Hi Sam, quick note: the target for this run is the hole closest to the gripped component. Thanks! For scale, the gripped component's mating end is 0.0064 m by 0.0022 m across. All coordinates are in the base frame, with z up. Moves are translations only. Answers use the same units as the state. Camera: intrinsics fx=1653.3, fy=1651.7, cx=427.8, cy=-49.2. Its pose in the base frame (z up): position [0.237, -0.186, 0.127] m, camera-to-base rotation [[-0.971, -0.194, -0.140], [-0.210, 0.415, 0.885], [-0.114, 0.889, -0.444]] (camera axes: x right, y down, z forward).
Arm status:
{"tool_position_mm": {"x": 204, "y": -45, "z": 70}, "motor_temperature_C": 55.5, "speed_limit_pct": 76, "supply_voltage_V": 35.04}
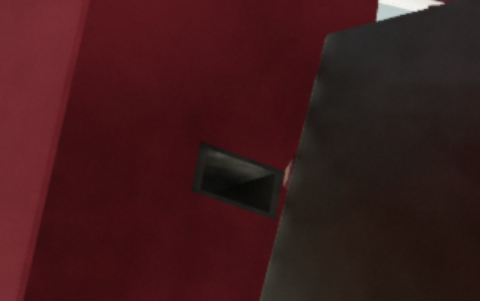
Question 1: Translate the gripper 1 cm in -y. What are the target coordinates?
{"x": 204, "y": -55, "z": 70}
